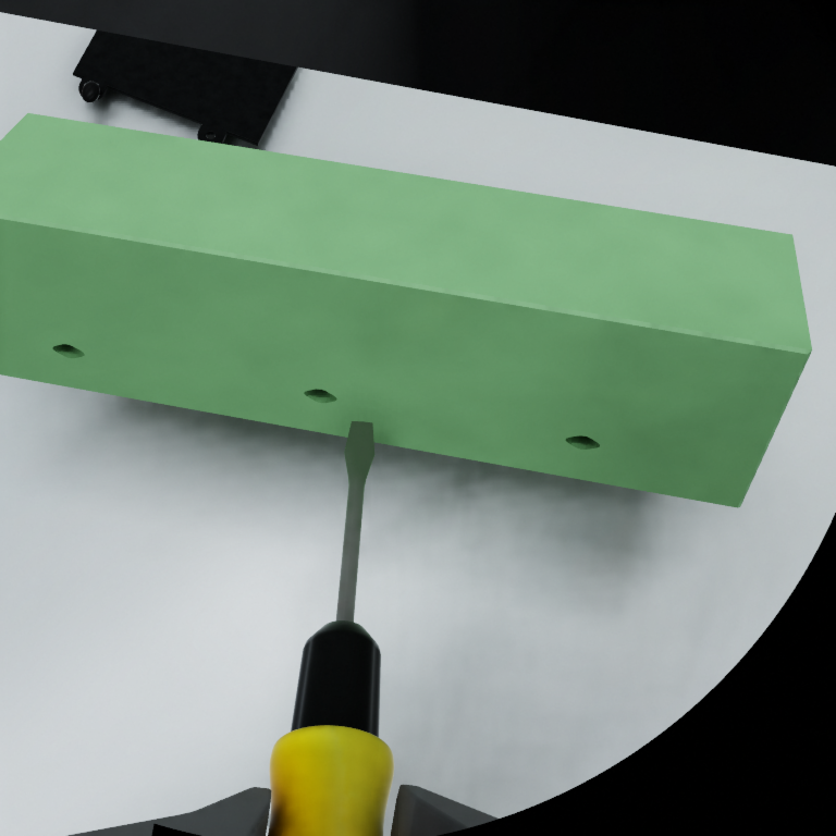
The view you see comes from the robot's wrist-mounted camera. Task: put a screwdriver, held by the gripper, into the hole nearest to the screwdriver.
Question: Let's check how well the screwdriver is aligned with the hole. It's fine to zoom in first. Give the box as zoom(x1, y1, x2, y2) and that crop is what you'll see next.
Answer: zoom(240, 310, 480, 550)
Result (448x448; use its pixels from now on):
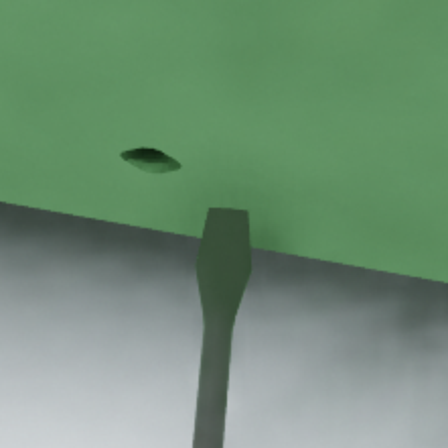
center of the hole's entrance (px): (150, 160)
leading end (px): (228, 209)
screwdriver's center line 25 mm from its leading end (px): (211, 405)
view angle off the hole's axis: 45°
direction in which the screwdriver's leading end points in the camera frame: [0.02, -0.71, 0.71]
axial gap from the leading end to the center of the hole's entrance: 7.6 mm
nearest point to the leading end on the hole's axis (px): (132, 210)
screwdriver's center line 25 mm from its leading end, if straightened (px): (169, 397)
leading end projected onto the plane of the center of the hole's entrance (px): (244, 159)
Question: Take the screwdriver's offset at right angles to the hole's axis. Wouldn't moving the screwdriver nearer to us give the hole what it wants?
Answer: No
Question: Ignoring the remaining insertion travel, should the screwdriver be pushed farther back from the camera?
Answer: Yes.
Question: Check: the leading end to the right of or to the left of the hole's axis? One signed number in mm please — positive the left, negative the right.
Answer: -9.2
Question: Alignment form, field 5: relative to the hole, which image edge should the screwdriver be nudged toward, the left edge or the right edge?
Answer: Left edge
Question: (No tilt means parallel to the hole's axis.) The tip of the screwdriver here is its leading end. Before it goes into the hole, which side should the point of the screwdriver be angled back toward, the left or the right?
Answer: It should be angled back toward the right.
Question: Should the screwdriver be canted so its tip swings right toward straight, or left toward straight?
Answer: Right
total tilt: 9°
